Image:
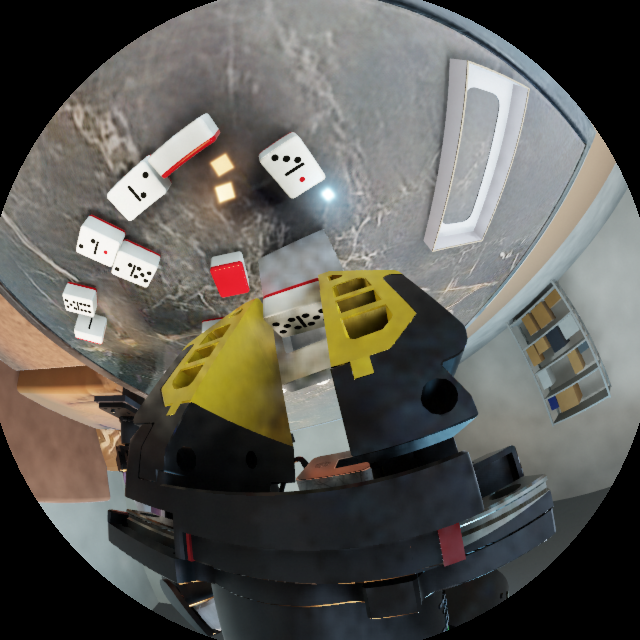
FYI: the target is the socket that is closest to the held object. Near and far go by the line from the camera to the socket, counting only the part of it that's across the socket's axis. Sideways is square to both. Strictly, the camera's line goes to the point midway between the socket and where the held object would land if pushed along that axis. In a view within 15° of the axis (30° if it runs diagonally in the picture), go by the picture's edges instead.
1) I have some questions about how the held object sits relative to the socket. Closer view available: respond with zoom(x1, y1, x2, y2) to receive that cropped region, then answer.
zoom(250, 240, 390, 380)
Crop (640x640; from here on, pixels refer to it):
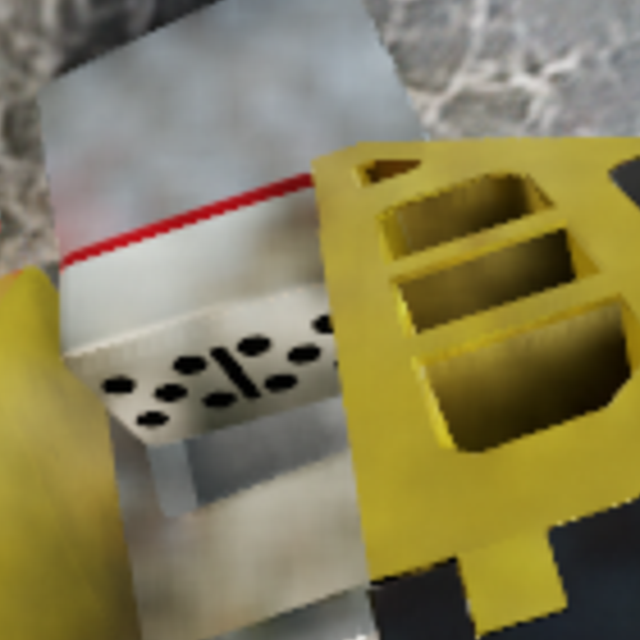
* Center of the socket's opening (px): (284, 395)
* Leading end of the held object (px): (264, 367)
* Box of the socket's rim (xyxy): [134, 272, 454, 522]
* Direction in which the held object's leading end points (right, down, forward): [0.29, 0.46, 0.84]
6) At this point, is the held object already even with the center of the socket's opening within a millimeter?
Yes
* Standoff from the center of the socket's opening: 0.7 mm
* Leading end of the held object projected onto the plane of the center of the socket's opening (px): (267, 370)
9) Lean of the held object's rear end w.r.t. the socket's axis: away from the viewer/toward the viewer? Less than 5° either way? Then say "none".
none
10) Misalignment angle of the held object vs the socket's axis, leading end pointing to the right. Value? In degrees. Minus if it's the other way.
-2
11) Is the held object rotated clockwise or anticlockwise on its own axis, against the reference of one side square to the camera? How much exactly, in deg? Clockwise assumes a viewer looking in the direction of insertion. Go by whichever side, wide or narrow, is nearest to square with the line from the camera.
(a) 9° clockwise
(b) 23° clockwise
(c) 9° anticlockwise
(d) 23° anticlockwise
b
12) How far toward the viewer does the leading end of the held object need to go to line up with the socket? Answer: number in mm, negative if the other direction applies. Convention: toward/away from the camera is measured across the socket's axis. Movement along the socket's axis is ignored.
3.9
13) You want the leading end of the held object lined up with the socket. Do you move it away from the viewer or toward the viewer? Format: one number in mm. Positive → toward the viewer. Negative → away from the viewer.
3.9
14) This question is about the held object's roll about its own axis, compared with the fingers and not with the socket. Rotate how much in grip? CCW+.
+2°
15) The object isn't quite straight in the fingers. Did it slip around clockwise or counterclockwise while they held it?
It slipped around clockwise, 2 degrees.
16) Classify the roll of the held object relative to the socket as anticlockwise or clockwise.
Clockwise
